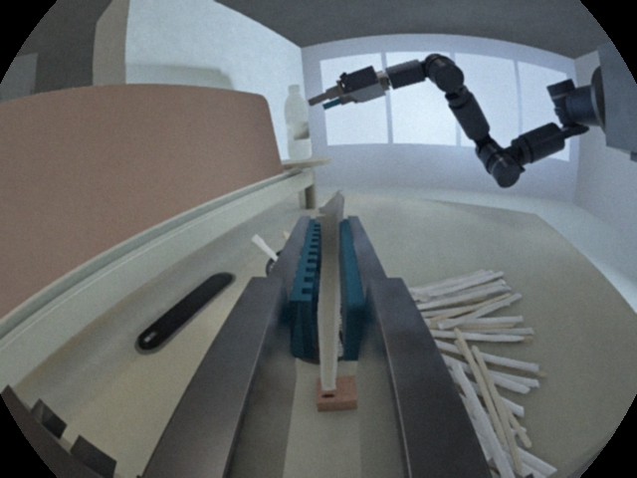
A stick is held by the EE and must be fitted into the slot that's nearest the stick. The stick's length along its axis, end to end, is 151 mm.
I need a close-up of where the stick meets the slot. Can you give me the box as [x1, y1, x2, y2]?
[280, 310, 380, 410]
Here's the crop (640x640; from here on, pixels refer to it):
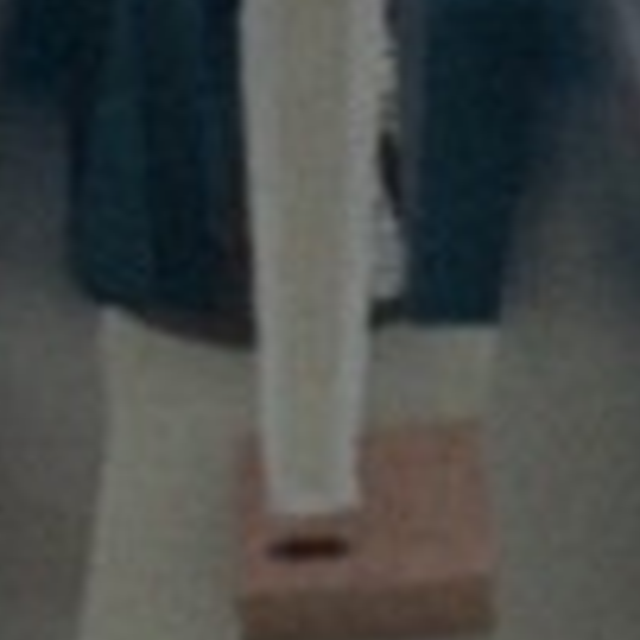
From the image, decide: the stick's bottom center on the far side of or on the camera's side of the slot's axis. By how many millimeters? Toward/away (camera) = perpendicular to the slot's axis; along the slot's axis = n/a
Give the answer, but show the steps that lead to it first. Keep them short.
Bottom at [312, 507], slot at [308, 549]
Gap along the axis ≈ 18.2 mm
Pushed straight in, it lands at [320, 578]
Its miss has a component of 30.4 px towards the camera
Scale that way ≈ 6.43 px/mm
Offset = 30.4 / 6.43 = 4.7 mm
Final answer: Camera's side, 4.7 mm
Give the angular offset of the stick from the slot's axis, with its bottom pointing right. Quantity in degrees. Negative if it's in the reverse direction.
-3
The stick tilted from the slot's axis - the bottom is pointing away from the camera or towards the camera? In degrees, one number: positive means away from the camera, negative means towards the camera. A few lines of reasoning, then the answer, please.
Bottom at [312, 507]
50 mm back along its center line: [315, 309]
If it were straight, that would be at [282, 239]
The difference has a component of 68.4 px towards the camera
At about 7.89 px/mm, that's 68.4 / 7.89 = 8.7 mm
Its upper end leans asin(8.7 / 50) = 10° that way, so its bottom points away from the camera
Final answer: 10
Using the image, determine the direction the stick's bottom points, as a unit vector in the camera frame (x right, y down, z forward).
[0.03, 0.84, 0.54]
